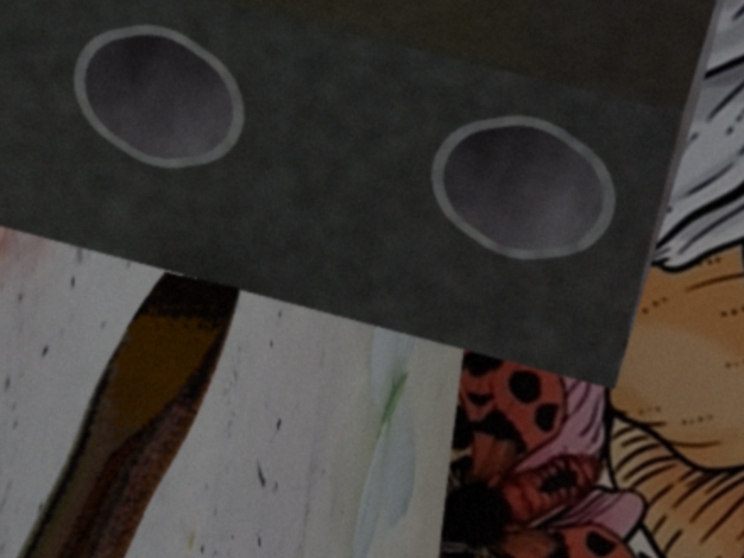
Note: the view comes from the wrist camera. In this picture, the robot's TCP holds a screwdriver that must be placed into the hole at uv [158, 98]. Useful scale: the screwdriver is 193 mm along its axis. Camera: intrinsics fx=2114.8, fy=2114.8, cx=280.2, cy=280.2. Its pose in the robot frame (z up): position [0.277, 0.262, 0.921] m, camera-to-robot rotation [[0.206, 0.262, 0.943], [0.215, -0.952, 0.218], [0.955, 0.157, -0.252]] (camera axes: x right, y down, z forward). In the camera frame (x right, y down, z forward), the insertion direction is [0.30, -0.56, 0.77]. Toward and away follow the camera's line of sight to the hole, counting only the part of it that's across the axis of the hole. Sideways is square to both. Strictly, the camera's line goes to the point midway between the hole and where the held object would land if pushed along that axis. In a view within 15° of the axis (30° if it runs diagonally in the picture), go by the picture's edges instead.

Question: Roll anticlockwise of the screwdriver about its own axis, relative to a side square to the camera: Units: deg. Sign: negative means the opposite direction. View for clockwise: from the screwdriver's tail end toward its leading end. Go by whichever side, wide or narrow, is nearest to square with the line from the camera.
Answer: +16
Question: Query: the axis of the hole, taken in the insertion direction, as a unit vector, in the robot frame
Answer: [0.64, 0.77, 0.00]
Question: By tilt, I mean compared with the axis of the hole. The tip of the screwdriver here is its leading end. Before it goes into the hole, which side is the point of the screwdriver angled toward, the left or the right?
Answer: It's angled toward the left.
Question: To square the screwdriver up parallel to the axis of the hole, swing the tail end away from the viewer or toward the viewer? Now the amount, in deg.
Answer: away, 4 degrees
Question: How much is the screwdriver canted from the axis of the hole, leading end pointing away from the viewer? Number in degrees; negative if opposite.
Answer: +4
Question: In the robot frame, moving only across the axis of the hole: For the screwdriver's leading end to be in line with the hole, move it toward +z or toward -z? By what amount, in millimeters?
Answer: -z, 9 mm
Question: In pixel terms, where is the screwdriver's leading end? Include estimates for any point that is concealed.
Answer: (201,284)
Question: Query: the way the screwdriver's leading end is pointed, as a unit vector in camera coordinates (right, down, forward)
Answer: [0.23, -0.54, 0.81]
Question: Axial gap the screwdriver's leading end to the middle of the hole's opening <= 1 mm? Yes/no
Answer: no
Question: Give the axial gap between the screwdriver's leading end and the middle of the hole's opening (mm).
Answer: 16 mm
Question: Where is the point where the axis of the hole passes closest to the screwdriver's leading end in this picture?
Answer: (70,225)
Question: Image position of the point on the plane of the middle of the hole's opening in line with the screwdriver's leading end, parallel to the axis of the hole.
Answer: (278,151)
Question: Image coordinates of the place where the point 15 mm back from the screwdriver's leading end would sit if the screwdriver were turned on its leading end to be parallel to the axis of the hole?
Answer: (117,430)
